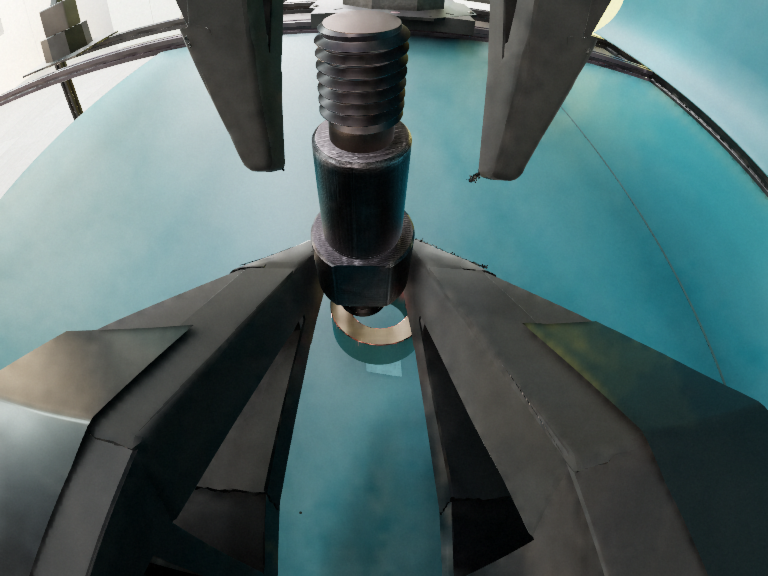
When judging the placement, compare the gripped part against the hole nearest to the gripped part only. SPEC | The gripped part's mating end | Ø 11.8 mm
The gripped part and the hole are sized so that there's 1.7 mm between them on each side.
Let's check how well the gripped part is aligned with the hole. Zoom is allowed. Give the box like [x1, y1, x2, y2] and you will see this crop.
[220, 170, 440, 390]
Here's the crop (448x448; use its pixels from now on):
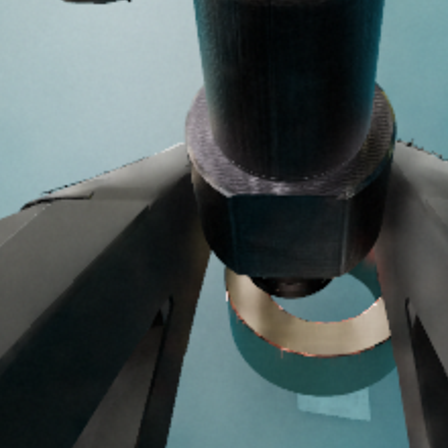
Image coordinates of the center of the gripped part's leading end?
[290, 261]
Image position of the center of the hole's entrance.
[324, 270]
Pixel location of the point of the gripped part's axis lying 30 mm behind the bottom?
[287, 94]
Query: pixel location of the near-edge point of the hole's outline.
[324, 322]
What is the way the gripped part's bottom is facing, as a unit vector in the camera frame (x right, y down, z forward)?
[-0.04, 0.52, 0.85]
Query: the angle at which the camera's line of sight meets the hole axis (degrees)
36 degrees
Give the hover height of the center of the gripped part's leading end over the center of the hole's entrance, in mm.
2.0 mm
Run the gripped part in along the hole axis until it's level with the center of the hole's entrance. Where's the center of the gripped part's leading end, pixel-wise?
[290, 270]
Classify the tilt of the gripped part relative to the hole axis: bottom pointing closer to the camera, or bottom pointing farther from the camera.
Farther
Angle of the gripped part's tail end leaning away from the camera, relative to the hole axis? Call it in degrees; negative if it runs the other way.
-7
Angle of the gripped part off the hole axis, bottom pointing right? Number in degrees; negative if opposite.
0
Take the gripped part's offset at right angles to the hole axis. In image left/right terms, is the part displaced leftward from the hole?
Yes
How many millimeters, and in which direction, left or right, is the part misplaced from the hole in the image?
4.2 mm, left
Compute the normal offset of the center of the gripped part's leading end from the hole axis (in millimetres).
4.2 mm
